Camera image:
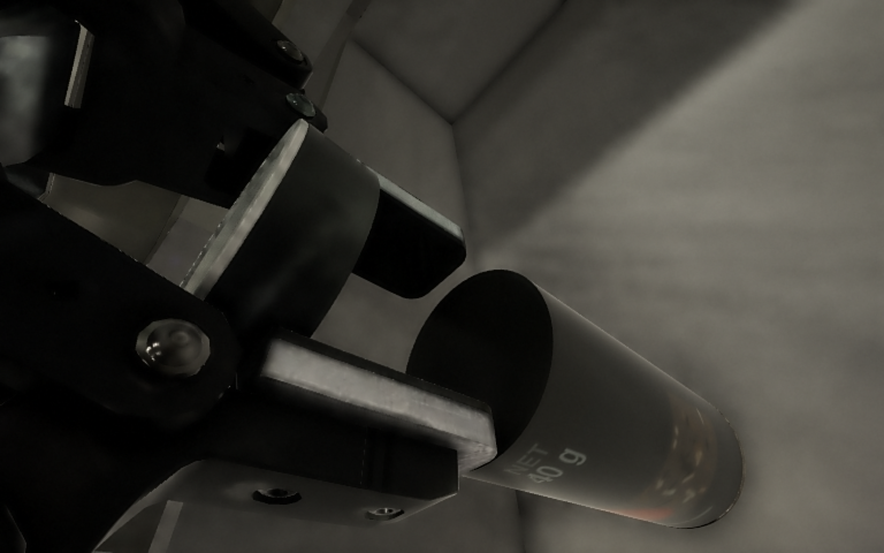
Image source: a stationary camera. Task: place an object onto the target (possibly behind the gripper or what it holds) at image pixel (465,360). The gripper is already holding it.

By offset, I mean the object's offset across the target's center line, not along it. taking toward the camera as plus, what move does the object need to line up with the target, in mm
+4.2 mm
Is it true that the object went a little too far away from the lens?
Yes
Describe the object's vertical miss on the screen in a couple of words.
Too far up
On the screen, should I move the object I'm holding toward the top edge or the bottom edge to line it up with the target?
bottom
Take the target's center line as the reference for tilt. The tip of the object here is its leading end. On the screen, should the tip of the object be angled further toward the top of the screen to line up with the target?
Yes
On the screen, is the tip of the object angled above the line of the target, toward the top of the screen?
No
